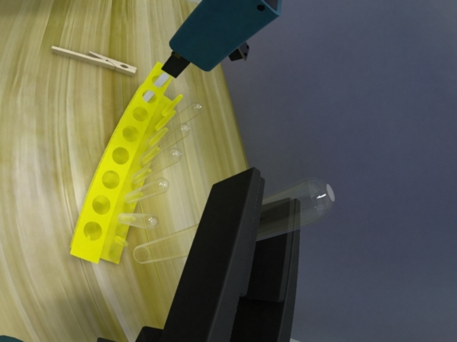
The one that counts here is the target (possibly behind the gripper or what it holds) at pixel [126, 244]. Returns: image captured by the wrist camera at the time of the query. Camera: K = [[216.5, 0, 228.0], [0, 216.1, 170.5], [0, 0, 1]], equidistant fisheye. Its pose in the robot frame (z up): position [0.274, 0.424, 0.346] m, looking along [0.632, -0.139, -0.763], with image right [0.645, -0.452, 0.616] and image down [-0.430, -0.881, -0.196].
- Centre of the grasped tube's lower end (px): [141, 254]
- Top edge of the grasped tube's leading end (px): [141, 245]
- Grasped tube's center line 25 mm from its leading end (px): [154, 251]
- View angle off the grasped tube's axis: 21°
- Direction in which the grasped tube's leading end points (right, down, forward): [-0.67, 0.40, 0.62]

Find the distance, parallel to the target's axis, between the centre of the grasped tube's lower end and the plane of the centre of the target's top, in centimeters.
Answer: Can't tell exactly from nearly end-on: probably 7.80 to 10.50 cm. A look from the side would help.
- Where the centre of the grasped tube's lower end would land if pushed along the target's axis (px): [122, 243]
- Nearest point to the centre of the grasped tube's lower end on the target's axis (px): [146, 256]

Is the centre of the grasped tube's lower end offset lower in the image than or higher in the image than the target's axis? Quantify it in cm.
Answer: 0.15 cm higher

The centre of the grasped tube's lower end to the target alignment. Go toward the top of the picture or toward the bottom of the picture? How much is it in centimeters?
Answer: 0.15 cm down

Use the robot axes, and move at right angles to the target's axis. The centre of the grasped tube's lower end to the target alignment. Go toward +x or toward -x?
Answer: +x

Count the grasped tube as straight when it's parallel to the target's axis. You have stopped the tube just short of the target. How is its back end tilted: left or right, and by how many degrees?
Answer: Right, 5°

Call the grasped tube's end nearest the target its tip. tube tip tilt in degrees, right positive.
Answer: -5

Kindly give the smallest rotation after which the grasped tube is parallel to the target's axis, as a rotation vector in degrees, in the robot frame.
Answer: [8, -12, 0]

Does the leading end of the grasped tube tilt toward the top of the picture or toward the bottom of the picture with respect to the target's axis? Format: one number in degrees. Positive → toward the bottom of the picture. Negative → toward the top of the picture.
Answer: 13

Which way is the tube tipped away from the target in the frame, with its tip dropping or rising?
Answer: dropping

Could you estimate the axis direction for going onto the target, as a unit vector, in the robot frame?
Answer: [0.00, 0.00, -1.00]
